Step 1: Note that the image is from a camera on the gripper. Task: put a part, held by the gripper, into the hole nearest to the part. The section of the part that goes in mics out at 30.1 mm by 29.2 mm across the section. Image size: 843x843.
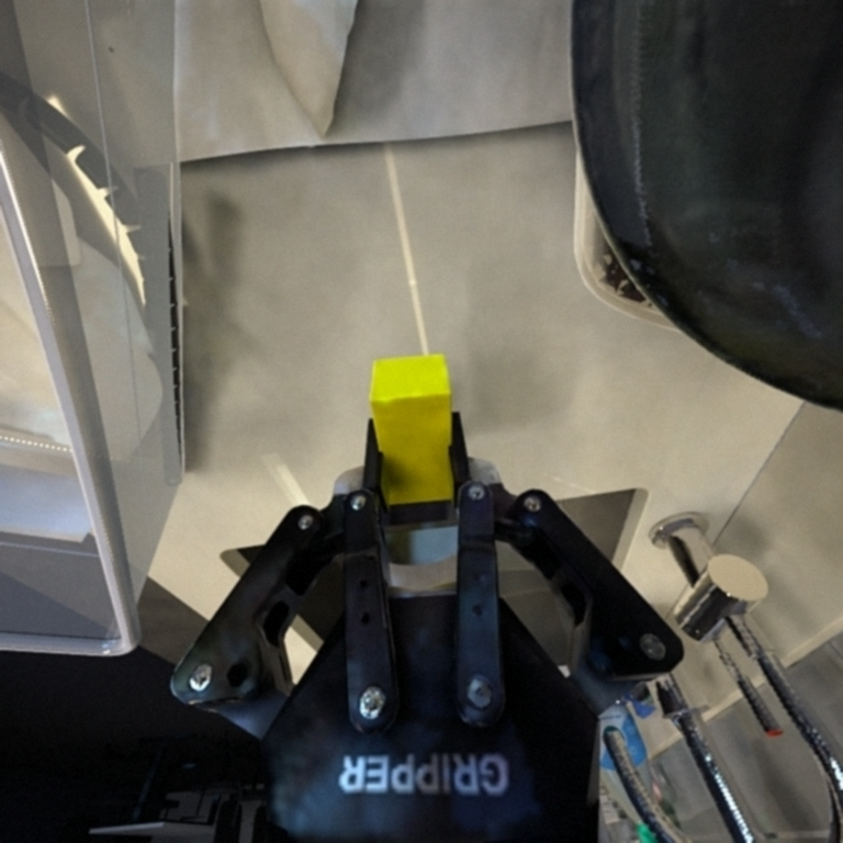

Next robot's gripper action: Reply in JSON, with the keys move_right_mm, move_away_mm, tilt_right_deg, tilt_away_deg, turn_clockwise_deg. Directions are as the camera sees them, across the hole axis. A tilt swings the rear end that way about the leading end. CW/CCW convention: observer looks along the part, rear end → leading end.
{"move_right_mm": -3.2, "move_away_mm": -7.3, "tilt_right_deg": 0, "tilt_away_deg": 0, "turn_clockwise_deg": -1}
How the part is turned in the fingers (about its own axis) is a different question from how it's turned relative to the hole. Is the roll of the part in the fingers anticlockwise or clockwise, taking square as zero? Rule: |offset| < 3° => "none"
none
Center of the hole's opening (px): (414, 496)
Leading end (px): (419, 479)
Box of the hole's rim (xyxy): [382, 470, 450, 526]
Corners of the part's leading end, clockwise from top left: (389, 460), (446, 455), (453, 499), (389, 505)
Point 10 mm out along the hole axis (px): (413, 483)
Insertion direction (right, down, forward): [0.07, 0.77, 0.64]
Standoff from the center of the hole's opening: 4.1 mm
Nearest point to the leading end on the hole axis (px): (414, 491)
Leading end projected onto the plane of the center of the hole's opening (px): (420, 484)
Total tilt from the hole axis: 0°
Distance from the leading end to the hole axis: 8.0 mm
